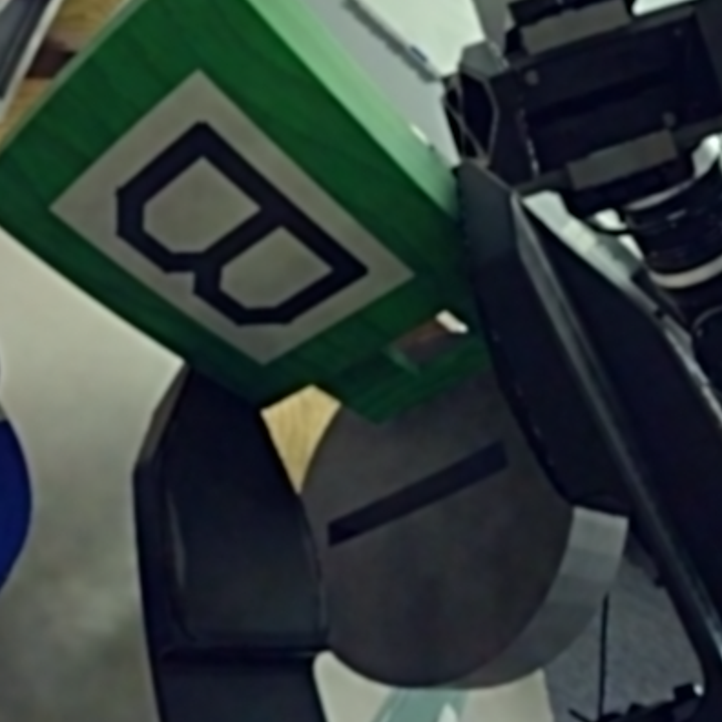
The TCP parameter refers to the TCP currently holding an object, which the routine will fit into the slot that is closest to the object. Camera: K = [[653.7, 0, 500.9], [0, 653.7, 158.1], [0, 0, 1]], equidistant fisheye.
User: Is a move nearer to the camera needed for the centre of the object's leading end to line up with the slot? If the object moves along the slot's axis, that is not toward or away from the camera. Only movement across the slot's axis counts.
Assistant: no

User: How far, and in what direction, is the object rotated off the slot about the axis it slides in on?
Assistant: 2 degrees counterclockwise

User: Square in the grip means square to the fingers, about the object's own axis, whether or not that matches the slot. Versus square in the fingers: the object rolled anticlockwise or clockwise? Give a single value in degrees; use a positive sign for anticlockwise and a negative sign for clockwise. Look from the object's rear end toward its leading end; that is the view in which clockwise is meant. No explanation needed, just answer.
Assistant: -2

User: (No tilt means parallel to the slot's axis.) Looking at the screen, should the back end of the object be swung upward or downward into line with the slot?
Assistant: downward

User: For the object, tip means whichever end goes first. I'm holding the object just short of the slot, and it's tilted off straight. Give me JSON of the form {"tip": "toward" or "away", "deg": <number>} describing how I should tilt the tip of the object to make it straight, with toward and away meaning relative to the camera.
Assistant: {"tip": "toward", "deg": 5}
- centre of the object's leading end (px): (471, 371)
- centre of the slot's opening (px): (407, 500)
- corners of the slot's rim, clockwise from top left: (327, 522), (502, 438), (508, 466), (328, 547)
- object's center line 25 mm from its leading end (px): (388, 307)
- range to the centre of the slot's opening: 13.4 cm
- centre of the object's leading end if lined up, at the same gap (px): (387, 493)
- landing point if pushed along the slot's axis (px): (489, 381)
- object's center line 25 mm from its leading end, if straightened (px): (374, 315)
